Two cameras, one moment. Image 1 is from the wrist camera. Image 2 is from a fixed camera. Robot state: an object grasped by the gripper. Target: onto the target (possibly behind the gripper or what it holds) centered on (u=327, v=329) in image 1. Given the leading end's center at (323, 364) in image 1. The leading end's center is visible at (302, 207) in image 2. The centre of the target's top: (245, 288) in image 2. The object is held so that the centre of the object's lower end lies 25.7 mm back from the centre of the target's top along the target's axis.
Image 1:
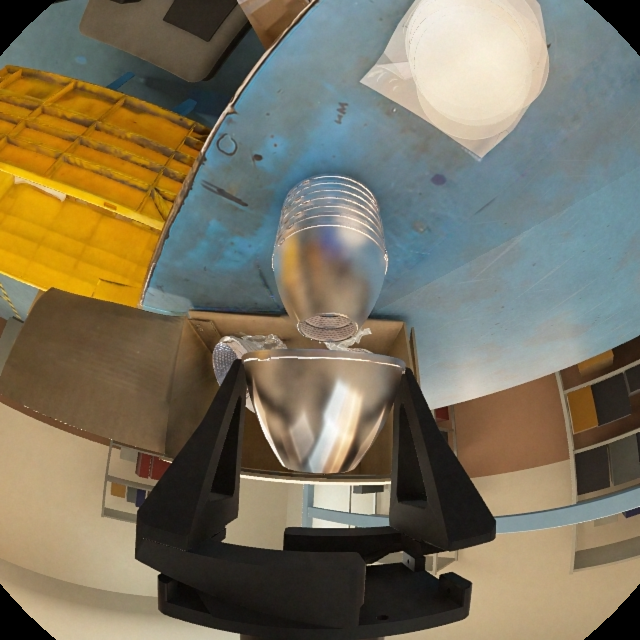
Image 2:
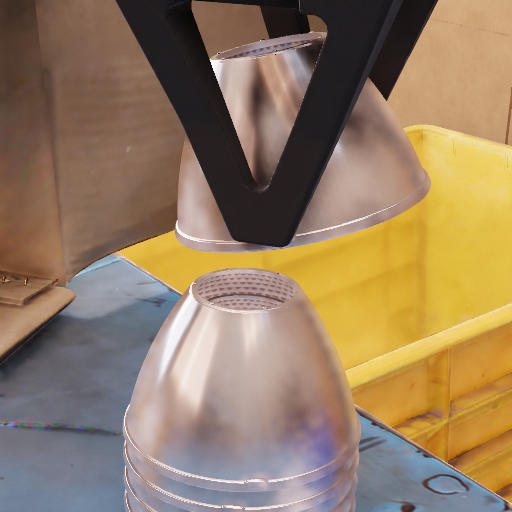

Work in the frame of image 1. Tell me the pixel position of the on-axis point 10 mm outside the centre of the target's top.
(327, 346)

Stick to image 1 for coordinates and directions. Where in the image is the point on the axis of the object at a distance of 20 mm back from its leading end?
(321, 409)

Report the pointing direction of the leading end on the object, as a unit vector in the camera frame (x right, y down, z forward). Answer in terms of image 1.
[0.05, -0.96, 0.28]

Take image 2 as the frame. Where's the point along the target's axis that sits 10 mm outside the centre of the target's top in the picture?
(246, 255)

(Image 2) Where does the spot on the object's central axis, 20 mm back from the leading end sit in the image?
(287, 137)

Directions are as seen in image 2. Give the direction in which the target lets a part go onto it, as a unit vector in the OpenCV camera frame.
[-0.03, 0.93, 0.36]

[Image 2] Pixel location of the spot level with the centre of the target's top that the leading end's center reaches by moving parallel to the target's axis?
(298, 292)

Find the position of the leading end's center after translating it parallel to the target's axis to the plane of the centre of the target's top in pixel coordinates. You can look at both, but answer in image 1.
(325, 314)

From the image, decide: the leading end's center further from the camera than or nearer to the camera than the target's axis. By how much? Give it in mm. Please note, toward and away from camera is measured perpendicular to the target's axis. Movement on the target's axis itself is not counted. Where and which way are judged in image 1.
15.0 mm nearer

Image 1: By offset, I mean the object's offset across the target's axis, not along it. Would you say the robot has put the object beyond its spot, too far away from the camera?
No

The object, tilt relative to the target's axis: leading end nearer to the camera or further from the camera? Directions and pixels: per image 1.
nearer

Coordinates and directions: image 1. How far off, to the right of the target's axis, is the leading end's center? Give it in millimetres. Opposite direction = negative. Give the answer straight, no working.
-1.5

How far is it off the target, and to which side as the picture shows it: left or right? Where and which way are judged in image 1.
1.5 mm to the left
